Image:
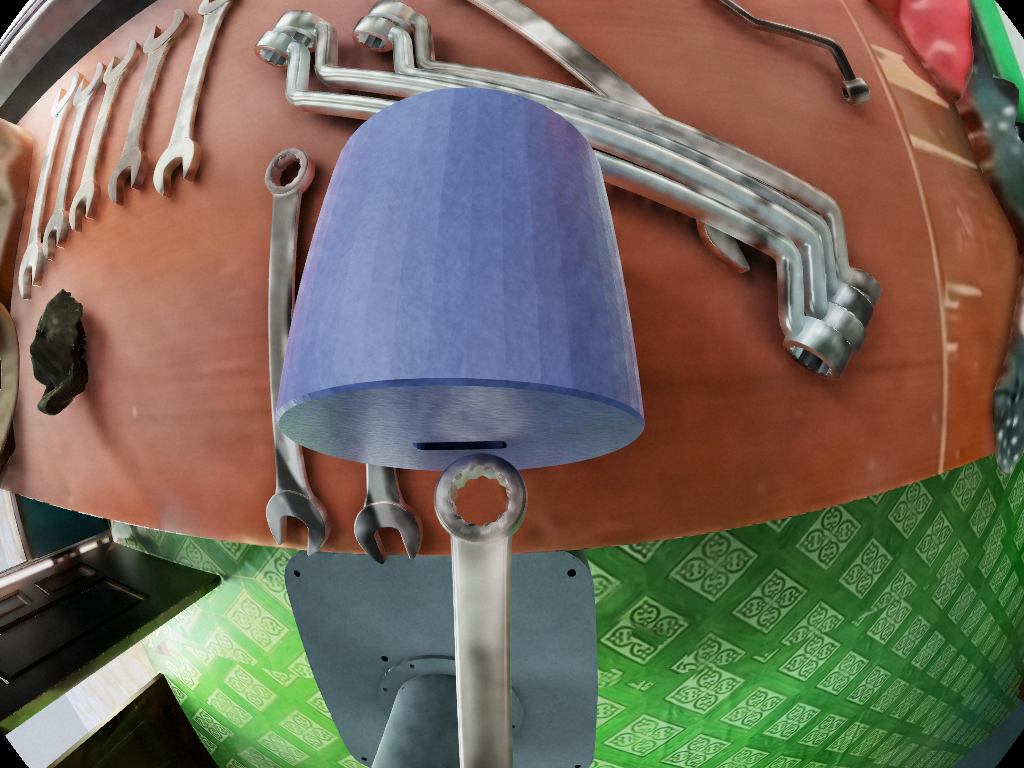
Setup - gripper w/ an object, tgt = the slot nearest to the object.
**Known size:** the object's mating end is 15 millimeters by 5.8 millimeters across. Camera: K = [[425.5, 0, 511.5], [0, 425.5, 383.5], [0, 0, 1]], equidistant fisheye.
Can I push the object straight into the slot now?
No. Tilt the object's back end 7.3° to the far side, pivoting on its leading end. Shift the object 0.3 cm left. Then slide it straight in.
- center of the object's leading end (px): [480, 455]
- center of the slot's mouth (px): [459, 445]
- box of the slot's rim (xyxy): [409, 440, 507, 450]
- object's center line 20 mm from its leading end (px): [482, 577]
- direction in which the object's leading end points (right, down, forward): [-0.03, -0.89, 0.46]
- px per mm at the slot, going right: 5.9
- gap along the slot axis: 0.2 cm
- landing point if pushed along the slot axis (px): [480, 445]
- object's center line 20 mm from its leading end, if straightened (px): [482, 576]
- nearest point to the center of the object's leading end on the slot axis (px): [459, 455]
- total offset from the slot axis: 0.4 cm
